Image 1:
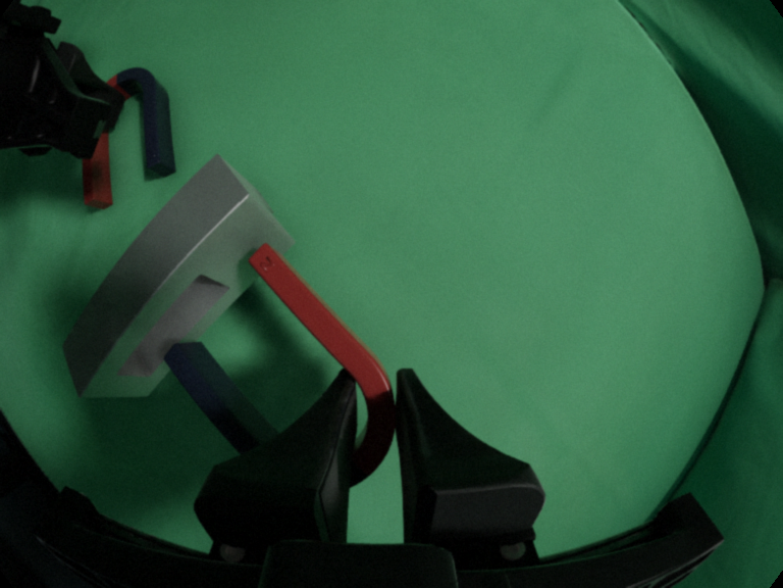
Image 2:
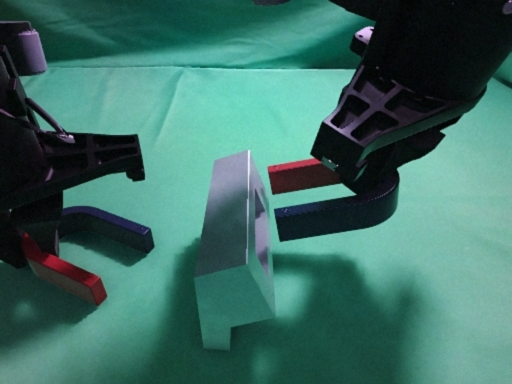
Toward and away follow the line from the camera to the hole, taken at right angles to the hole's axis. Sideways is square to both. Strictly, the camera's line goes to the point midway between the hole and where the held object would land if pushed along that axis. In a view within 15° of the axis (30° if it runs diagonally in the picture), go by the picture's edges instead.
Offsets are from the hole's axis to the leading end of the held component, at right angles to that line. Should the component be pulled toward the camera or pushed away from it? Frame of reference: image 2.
pulled
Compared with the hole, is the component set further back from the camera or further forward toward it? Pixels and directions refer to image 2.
Further back
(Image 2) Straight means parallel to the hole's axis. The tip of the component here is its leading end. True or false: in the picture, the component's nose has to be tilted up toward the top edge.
False
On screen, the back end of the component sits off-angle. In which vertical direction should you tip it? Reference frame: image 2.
Up
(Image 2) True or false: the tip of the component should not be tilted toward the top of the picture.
True
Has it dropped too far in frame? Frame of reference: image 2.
No
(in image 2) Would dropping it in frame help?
Yes
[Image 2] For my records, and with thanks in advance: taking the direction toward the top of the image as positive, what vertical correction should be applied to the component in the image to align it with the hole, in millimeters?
-15 mm
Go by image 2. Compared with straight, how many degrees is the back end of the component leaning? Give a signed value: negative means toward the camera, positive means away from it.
+8°
